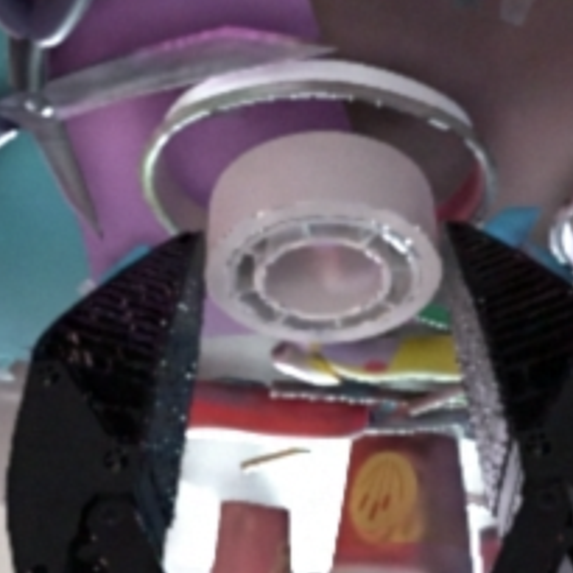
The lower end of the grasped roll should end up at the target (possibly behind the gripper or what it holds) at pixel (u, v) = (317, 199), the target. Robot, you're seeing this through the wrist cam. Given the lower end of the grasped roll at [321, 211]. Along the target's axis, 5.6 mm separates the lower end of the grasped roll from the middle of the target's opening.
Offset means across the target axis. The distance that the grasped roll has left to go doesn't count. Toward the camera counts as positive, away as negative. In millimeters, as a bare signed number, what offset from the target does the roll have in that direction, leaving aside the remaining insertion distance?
4.0
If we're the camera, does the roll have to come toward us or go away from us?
away from us
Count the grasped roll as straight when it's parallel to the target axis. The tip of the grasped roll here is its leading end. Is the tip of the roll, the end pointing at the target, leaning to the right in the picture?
No
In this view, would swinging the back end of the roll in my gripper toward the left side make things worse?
No
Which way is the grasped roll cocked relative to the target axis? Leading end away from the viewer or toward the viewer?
away
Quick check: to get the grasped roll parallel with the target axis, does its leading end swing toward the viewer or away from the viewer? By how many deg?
toward, 11°
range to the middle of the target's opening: 20.8 cm
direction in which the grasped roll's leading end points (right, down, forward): [-0.02, -0.78, 0.63]
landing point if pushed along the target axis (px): [322, 190]
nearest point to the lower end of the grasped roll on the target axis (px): [316, 219]
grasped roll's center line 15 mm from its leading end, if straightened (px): [319, 268]
